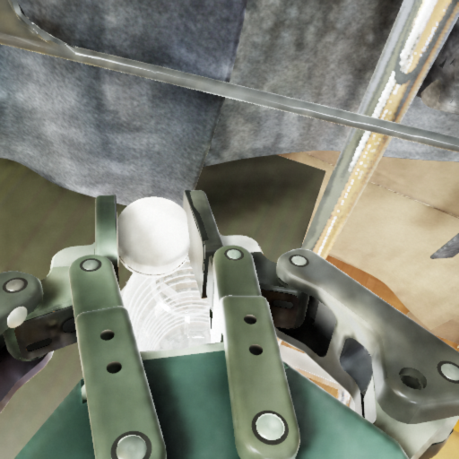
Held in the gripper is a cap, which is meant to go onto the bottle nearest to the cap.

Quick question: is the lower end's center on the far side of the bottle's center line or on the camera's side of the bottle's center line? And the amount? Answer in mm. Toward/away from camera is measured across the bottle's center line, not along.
11 mm to the far side
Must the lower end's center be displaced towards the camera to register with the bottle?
yes
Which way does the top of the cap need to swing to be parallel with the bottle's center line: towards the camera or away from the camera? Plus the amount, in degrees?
4° away
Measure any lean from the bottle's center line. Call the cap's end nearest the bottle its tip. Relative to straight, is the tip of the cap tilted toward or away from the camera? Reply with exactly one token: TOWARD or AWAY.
AWAY
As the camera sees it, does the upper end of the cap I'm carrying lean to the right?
Yes
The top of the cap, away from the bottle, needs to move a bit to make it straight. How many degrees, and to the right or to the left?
7° to the left
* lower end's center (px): [153, 242]
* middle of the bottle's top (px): [186, 269]
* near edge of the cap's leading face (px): [158, 278]
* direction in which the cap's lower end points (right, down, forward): [-0.18, 0.43, 0.89]
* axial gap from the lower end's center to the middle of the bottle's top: 5 mm
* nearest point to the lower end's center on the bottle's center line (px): [186, 264]
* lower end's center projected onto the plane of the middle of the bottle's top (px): [154, 248]
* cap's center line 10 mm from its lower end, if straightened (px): [150, 230]
